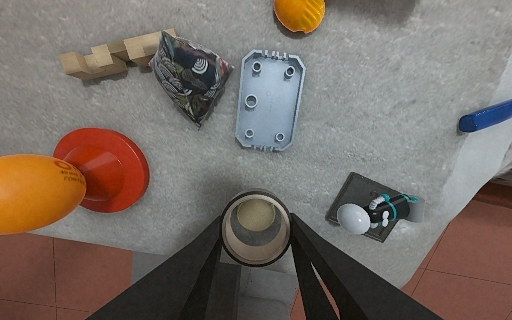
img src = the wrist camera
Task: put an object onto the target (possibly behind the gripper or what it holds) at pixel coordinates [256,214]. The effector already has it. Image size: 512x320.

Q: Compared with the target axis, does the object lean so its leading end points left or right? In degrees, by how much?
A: 0 degrees
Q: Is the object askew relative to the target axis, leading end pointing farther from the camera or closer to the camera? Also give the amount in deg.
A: Farther, 14 degrees
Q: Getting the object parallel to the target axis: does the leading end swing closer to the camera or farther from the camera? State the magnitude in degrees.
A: Closer, 14 degrees
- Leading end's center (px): (255,219)
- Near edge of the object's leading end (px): (255,187)
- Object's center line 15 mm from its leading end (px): (256,227)
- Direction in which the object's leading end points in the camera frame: [0.00, 0.05, 1.00]
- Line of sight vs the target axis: 32 degrees
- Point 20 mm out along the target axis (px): (256,231)
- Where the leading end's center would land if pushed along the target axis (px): (255,214)
